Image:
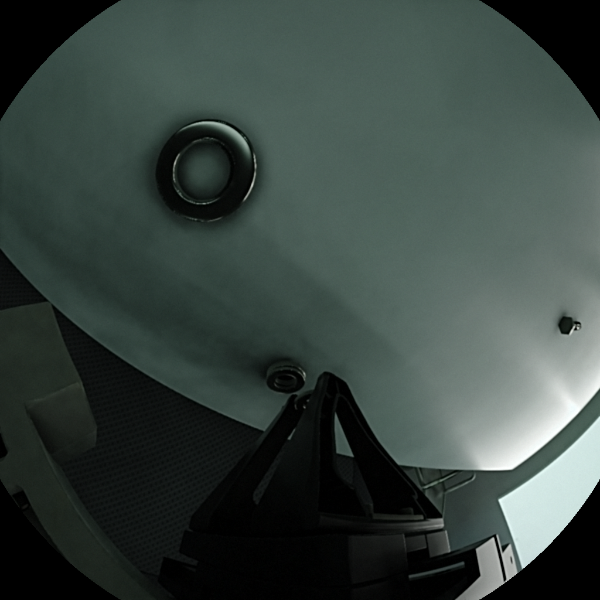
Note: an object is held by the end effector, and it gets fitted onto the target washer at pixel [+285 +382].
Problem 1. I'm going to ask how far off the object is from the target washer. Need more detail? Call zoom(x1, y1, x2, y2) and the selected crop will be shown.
zoom(230, 300, 370, 440)
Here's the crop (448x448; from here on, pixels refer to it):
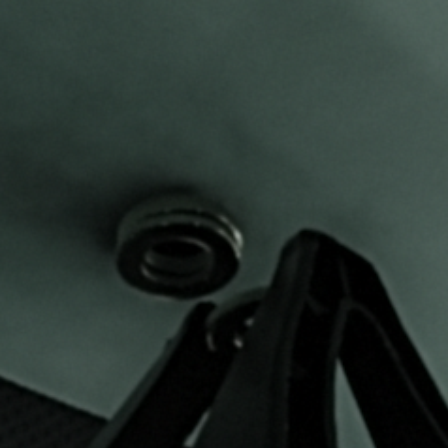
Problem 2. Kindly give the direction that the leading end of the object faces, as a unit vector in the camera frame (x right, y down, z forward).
[-0.09, -0.56, 0.82]
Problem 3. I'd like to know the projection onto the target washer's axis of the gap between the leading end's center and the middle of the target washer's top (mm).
13
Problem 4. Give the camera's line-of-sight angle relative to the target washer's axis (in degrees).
50
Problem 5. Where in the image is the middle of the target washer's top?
(178, 264)
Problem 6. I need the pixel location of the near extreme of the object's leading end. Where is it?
(273, 284)
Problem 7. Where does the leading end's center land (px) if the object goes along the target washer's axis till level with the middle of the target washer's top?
(263, 254)
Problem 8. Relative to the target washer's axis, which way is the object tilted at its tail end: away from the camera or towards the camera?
Away
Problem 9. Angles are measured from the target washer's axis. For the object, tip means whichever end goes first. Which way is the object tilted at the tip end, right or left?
Left
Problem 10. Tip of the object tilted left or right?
Left
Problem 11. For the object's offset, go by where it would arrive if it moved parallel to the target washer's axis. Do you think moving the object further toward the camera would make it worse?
Yes
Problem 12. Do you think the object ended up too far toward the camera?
Yes
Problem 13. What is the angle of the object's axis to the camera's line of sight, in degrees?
59
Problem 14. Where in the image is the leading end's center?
(272, 322)
